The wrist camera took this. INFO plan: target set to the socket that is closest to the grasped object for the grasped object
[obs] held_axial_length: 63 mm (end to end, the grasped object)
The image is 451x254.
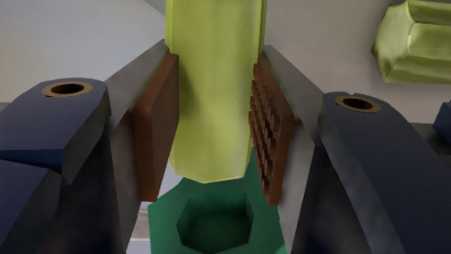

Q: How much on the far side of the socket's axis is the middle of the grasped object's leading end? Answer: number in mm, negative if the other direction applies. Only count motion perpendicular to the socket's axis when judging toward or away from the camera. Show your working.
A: Leading end at [210, 161], socket at [215, 219]
Gap along the axis ≈ 31.1 mm
Pushed straight in, it lands at [215, 213]
Its miss has a component of 5.3 px away from the camera
Scale that way ≈ 1.95 px/mm
Offset = 5.3 / 1.95 = 2.7 mm
Answer: 2.7

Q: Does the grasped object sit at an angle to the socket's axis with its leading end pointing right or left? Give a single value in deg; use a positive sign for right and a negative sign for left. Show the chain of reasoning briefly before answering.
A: Leading end at [210, 161]
50 mm back along its center line: [218, 20]
If it were straight, that would be at [197, 28]
The difference has a component of 23.3 px right
At about 3.49 px/mm, that's 23.3 / 3.49 = 6.7 mm
Its rear end leans asin(6.7 / 50) = 8° that way, so its leading end points left
Answer: -8

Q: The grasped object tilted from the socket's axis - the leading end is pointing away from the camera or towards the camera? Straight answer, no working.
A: towards
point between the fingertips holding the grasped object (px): [215, 77]
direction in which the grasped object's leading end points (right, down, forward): [-0.07, 0.90, 0.42]
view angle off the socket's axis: 36°
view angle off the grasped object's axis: 58°
